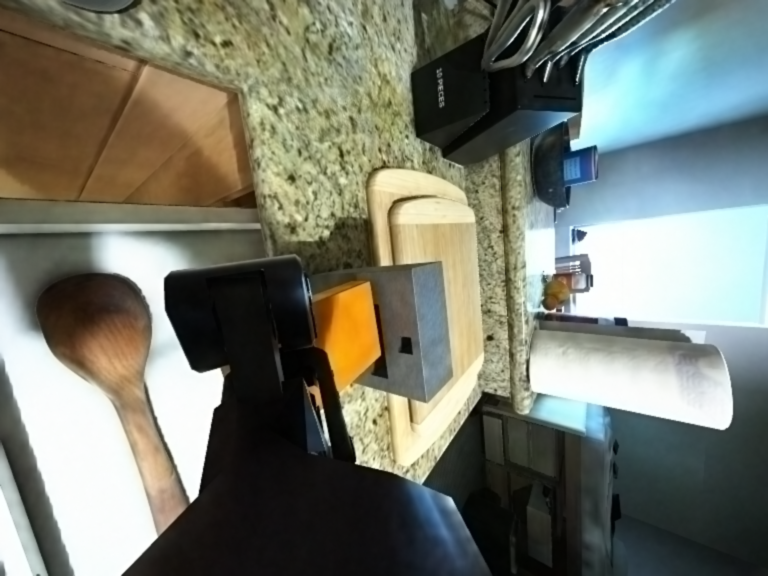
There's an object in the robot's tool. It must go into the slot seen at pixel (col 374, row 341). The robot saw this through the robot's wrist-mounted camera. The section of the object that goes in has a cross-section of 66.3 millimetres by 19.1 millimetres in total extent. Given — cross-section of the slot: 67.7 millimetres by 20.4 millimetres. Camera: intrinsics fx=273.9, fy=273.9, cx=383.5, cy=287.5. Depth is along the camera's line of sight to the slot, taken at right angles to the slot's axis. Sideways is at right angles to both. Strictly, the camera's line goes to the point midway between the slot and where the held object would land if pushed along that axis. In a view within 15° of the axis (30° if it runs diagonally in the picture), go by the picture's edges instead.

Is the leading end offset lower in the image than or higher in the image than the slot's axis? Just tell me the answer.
Higher

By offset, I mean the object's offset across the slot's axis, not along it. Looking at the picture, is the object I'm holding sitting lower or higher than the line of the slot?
higher

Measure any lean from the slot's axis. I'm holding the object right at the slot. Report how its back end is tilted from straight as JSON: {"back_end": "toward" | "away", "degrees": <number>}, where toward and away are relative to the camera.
{"back_end": "toward", "degrees": 5}

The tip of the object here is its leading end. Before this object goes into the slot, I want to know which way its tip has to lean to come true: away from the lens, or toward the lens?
Toward the lens

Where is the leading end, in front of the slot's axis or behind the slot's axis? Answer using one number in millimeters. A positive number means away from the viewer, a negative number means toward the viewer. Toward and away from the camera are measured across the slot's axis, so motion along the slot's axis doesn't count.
-11

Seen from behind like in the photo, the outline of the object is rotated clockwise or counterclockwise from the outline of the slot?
clockwise

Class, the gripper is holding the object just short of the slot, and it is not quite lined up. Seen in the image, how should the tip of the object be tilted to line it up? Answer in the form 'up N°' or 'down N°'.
down 7°

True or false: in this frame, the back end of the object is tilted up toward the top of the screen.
False
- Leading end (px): (366, 318)
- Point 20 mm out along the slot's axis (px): (359, 349)
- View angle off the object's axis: 40°
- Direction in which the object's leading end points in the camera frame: [0.49, -0.25, 0.83]
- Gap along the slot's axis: 8 mm
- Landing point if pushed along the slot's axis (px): (373, 315)
